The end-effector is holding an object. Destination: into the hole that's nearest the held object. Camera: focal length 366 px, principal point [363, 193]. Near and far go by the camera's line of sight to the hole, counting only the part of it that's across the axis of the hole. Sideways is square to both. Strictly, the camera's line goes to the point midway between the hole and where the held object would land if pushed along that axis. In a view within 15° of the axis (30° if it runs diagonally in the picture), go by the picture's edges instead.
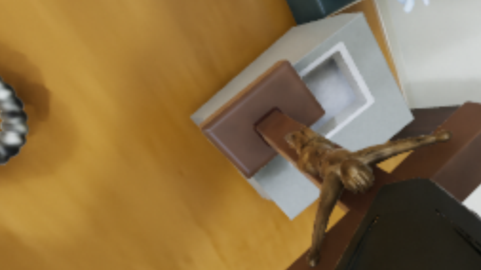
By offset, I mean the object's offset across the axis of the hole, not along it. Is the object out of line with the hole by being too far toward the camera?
Yes

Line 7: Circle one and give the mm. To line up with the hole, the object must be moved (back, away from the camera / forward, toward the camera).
Back, away from the camera, 24 mm

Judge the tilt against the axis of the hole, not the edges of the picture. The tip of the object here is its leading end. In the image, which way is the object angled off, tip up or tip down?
Tip down

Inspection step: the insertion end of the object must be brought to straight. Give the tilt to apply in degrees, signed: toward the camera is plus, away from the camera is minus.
3°

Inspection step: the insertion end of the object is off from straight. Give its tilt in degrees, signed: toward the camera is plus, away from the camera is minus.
-3°

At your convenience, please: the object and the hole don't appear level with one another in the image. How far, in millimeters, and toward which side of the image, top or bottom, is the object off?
Toward the bottom, 21 mm
